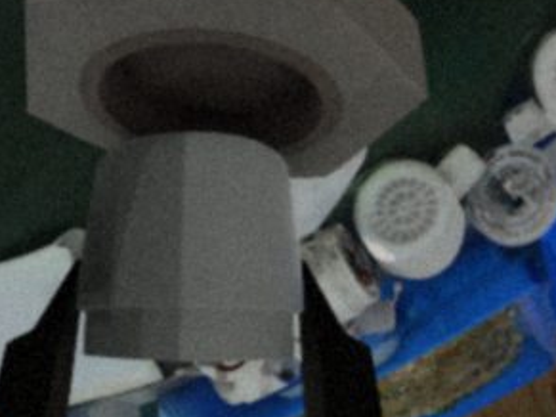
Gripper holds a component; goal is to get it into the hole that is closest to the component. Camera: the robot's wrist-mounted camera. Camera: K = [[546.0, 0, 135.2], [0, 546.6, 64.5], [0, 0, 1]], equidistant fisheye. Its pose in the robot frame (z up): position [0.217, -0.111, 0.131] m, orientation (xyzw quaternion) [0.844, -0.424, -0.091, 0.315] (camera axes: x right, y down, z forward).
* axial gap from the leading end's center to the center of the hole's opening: 5.6 mm
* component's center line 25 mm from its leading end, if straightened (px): (180, 246)
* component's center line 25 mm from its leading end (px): (191, 248)
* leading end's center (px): (192, 162)
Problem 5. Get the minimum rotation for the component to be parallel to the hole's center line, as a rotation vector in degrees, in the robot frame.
[-6, -2, -3]
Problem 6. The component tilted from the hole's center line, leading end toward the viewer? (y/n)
yes
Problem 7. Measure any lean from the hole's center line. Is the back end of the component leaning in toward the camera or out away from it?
away
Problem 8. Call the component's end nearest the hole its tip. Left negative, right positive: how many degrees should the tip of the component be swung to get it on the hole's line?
7°
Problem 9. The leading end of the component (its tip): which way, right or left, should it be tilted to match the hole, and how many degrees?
Right, 7°
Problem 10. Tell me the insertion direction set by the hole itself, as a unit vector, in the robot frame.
[0.43, 0.00, -0.90]
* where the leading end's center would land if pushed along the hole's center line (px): (194, 145)
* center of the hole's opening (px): (209, 109)
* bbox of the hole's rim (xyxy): [97, 42, 323, 156]
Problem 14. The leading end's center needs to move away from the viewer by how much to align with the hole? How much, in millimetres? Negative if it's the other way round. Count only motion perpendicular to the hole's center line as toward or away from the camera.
-23.0
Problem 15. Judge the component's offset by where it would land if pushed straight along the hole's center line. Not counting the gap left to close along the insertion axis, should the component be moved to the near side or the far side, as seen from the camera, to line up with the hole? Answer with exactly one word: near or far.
near
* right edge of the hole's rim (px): (320, 121)
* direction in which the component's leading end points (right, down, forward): [0.05, -0.87, 0.49]
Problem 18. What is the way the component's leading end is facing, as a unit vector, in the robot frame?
[0.39, 0.12, -0.91]
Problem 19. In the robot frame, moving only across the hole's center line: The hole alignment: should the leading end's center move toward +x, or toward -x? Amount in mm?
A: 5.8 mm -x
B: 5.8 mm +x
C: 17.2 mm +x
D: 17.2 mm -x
C
